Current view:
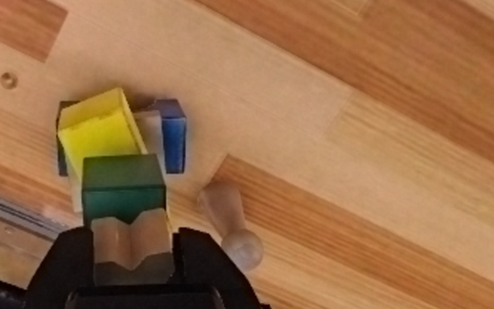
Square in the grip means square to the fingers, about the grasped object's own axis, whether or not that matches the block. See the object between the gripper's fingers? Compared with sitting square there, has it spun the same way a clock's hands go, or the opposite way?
It has spun the opposite way to a clock's hands, by 9°.
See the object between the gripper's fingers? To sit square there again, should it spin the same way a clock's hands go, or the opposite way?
It should spin the same way as a clock's hands, by 9°.
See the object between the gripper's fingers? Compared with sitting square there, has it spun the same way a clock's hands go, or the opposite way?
It has spun the opposite way to a clock's hands, by 9°.
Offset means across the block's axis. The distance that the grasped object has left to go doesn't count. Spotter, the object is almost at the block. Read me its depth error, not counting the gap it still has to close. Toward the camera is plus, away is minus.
-3.1 mm
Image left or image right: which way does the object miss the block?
Image right
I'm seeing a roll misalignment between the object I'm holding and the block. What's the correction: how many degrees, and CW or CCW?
8° CW
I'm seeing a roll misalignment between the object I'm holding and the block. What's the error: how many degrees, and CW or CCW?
8° CCW
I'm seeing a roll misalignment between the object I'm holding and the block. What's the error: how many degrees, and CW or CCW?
8° CCW
